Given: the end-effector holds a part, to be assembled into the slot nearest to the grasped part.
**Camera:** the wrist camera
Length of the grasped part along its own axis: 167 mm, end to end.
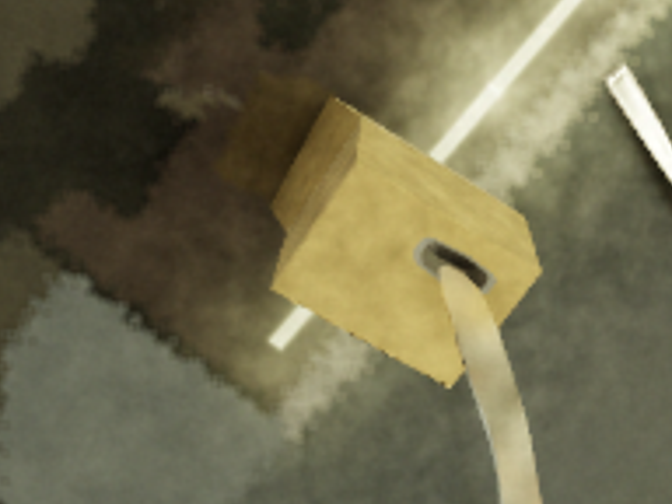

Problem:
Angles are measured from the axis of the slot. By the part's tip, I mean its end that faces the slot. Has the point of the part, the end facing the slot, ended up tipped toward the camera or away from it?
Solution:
Away from it
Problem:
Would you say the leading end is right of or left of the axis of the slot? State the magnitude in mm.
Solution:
Right, 0.5 mm
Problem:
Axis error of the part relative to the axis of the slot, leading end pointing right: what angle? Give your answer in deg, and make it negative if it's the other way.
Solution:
-1
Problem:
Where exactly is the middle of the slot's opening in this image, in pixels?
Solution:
(454, 268)
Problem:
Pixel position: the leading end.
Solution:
(456, 272)
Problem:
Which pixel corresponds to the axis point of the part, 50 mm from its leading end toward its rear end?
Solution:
(473, 365)
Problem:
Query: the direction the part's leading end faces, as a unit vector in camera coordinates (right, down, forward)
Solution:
[-0.06, -0.19, 0.98]
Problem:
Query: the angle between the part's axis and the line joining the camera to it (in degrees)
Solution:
21°
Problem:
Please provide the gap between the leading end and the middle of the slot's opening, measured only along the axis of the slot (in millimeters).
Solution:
2.2 mm
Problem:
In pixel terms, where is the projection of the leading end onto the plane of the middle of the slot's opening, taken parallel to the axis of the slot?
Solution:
(456, 268)
